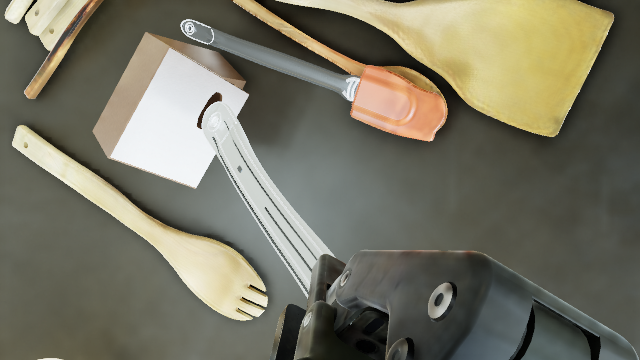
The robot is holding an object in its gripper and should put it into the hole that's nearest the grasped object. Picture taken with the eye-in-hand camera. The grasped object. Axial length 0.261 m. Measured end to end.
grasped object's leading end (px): [209, 110]
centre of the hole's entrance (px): [209, 110]
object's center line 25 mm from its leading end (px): [223, 131]
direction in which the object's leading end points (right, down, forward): [-0.48, -0.59, 0.65]
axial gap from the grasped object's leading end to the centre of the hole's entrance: 6 mm
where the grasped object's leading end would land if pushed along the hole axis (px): [205, 107]
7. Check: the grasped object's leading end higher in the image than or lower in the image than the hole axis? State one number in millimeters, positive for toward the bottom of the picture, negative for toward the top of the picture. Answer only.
-3
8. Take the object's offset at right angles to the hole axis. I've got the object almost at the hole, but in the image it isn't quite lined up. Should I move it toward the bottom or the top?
bottom
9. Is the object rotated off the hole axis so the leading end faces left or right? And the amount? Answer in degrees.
5 degrees right
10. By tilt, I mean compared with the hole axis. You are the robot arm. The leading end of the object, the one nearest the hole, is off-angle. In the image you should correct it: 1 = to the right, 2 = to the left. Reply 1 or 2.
2
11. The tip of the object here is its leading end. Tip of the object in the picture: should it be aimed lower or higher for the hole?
lower
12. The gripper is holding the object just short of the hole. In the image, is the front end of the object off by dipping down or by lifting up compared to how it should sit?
up
